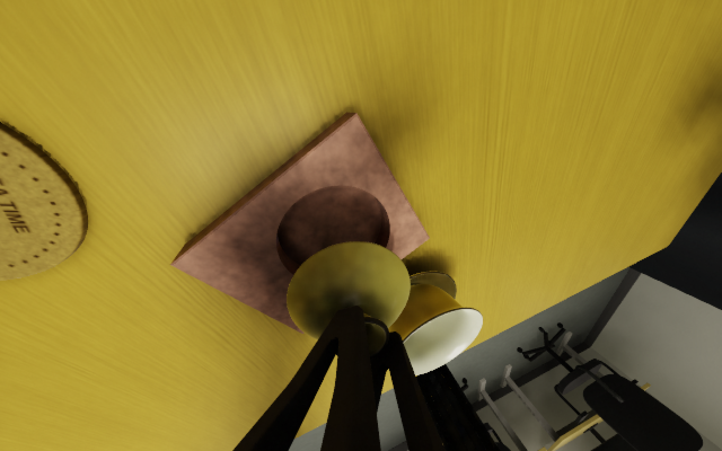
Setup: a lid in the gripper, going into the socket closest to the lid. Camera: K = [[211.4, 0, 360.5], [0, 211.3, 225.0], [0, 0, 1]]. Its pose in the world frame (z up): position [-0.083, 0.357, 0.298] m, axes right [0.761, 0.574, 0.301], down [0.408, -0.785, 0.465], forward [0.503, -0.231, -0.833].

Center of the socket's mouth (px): [337, 240]
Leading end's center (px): [351, 295]
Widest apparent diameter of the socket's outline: 116 px
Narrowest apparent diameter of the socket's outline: 96 px
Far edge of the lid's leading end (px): [366, 336]
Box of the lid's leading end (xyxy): [287, 240, 409, 340]
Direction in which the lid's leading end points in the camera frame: [-0.19, -0.37, 0.91]
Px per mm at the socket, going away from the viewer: 1.2
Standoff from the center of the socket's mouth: 31.6 mm
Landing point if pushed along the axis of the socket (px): [340, 264]
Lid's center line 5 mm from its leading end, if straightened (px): [353, 302]
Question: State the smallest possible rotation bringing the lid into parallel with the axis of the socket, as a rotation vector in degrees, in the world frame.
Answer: [2, 9, 0]
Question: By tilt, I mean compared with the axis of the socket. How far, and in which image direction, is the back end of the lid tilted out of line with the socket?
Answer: 4.6° to the left
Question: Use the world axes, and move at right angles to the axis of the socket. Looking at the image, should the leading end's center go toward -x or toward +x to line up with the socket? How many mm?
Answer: -x, 13.4 mm
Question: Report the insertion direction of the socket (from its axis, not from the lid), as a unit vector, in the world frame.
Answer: [0.00, 0.00, -1.00]
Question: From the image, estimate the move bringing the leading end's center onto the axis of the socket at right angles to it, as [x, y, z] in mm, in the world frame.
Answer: [-13.4, 16.3, 0.0]
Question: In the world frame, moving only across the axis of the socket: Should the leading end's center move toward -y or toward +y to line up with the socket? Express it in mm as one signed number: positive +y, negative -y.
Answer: 16.3
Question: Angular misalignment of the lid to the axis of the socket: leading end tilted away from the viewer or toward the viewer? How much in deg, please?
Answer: Away, 7.9°
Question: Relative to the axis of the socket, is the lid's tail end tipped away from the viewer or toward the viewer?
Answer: Toward
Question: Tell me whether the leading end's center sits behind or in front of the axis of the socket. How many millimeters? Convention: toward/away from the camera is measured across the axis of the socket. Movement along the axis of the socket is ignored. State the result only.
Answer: Behind, 20.7 mm
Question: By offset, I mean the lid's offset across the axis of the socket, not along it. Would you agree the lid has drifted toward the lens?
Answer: No
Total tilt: 9.1°
